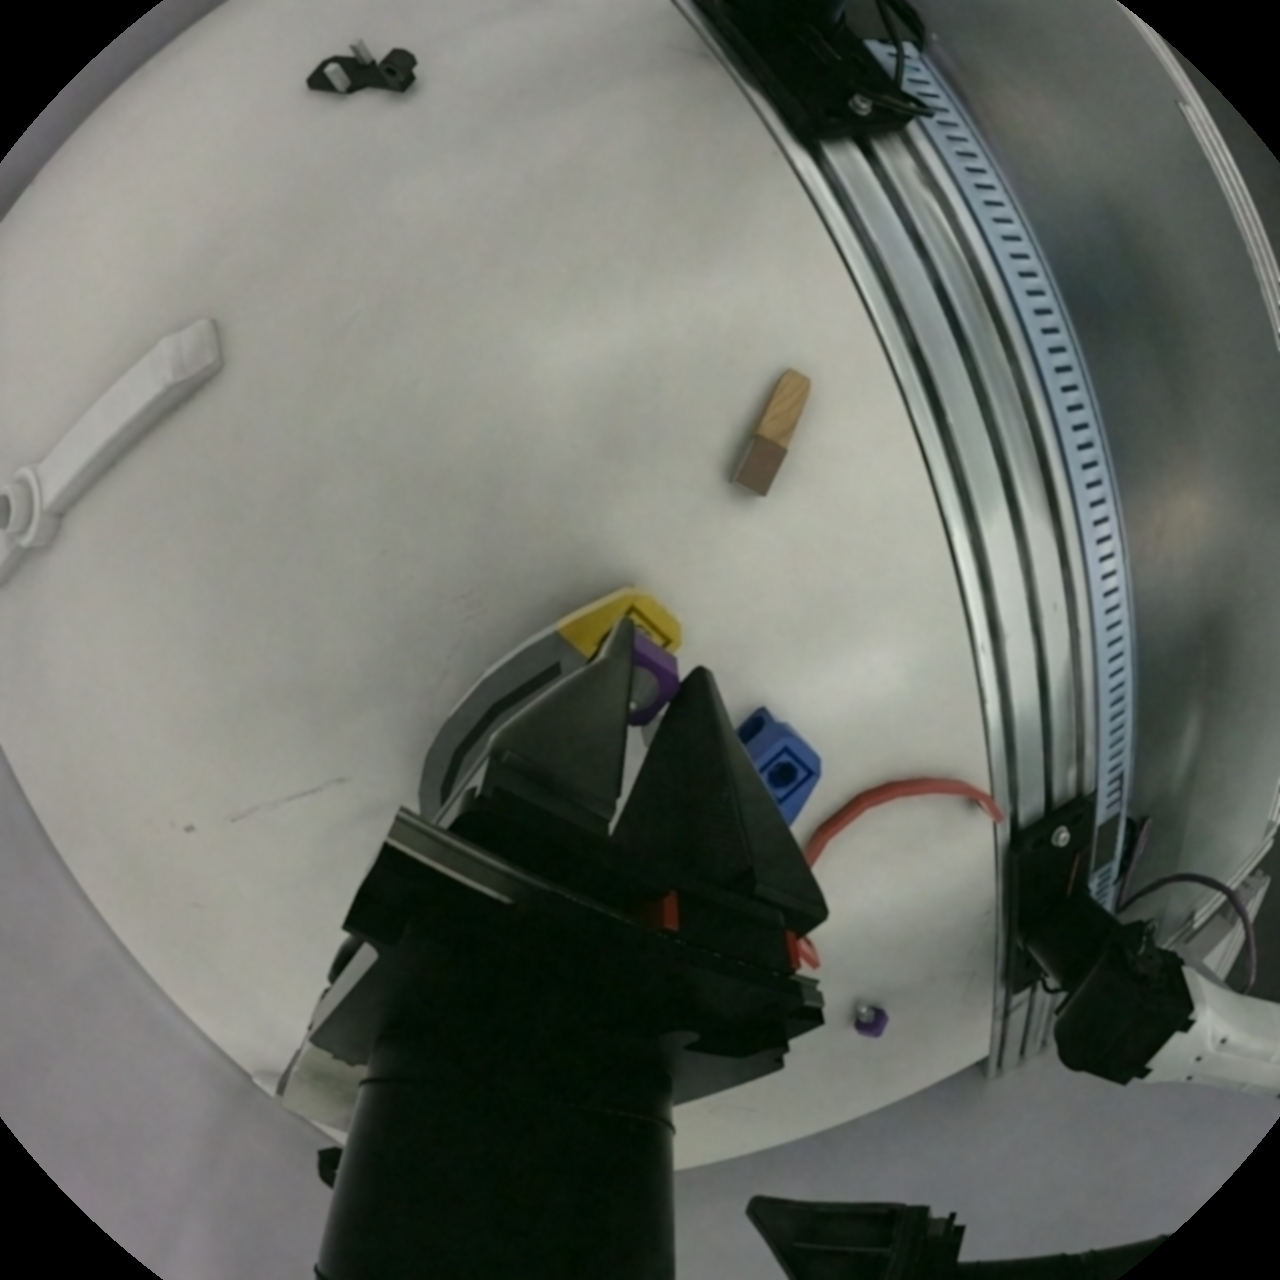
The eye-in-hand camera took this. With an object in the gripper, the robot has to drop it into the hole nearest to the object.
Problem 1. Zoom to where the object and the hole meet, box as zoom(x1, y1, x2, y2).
zoom(580, 550, 710, 680)
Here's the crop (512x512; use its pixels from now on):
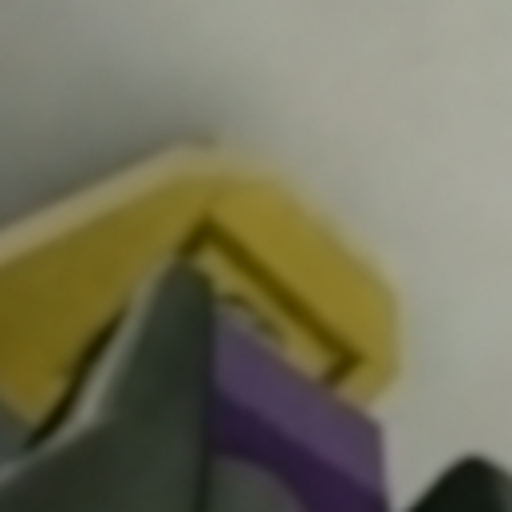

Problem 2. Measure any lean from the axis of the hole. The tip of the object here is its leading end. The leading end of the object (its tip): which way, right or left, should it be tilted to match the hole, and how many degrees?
Left, 4°

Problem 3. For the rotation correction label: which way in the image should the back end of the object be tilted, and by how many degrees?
Right, 4°

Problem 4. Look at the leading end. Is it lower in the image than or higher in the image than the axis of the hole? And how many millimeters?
7 mm higher

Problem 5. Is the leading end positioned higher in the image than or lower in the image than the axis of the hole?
Higher

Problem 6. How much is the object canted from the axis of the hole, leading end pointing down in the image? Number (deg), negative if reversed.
-12

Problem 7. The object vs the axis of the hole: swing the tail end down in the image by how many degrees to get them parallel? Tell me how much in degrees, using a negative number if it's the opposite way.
-12
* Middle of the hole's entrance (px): [211, 363]
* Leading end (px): [224, 331]
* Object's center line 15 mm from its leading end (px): [217, 416]
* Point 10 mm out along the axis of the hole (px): [215, 394]
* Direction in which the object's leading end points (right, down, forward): [0.03, -0.44, 0.90]
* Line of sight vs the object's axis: 26 deg
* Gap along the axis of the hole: 15 mm
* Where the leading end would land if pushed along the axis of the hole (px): [217, 290]
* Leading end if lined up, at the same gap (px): [218, 410]
